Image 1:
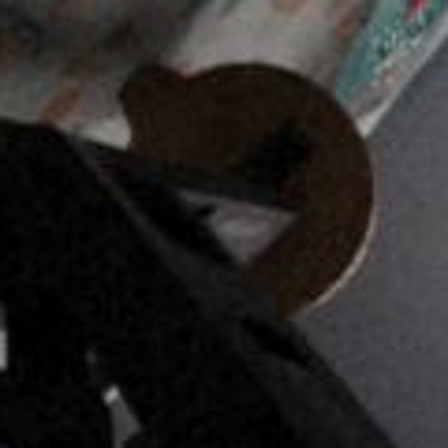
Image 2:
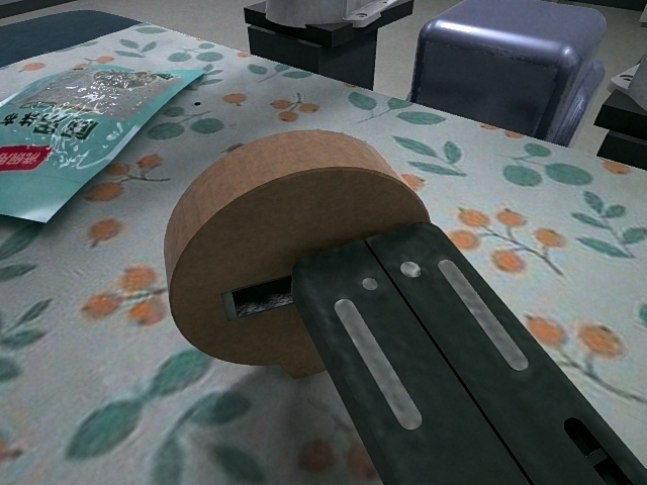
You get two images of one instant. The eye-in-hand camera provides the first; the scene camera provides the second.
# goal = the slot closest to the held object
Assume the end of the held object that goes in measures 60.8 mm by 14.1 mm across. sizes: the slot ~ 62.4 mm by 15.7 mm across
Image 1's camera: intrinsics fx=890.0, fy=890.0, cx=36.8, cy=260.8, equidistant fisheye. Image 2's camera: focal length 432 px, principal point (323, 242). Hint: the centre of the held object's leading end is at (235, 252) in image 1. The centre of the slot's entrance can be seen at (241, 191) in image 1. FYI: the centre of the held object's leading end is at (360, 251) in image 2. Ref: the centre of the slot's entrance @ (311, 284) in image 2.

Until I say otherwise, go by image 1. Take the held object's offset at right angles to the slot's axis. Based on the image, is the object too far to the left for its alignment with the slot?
Yes
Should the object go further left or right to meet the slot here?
right
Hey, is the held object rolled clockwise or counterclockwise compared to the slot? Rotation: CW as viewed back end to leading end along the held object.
Clockwise
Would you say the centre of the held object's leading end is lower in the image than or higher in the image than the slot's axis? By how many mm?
Lower, 24.8 mm
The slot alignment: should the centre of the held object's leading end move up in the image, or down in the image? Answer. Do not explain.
Up
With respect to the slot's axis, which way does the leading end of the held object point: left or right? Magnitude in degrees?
Right, 9°
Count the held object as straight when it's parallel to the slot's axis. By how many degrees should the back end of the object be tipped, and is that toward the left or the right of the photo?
9°, toward the right.
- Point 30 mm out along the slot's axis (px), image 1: (225, 185)
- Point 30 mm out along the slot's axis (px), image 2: (338, 344)
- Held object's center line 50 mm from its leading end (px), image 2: (436, 365)
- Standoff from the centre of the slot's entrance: 4.5 mm
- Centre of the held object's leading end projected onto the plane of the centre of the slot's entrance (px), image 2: (356, 243)
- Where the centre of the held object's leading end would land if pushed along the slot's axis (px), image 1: (238, 252)
